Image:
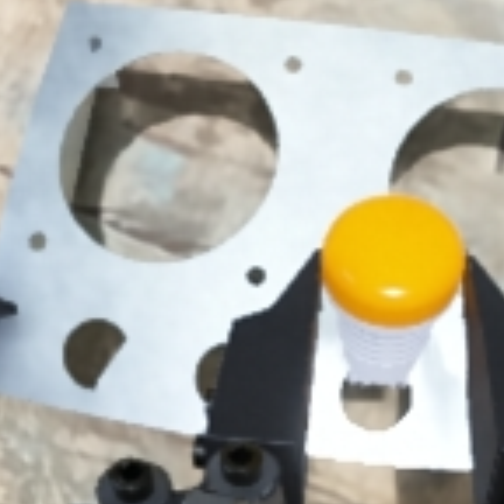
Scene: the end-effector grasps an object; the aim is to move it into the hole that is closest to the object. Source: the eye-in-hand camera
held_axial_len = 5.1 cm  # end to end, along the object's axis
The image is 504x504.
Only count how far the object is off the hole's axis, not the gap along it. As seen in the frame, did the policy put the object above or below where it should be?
Above
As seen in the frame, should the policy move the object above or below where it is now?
Below
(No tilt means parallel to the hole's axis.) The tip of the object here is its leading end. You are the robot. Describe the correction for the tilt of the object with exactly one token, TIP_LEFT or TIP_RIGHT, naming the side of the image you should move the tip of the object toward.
TIP_RIGHT
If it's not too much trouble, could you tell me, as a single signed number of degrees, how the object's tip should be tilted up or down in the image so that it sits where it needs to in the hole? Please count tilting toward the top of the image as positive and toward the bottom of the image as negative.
+21°
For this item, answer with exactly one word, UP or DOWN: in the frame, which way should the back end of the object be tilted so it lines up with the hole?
DOWN
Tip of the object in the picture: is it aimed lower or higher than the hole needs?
lower
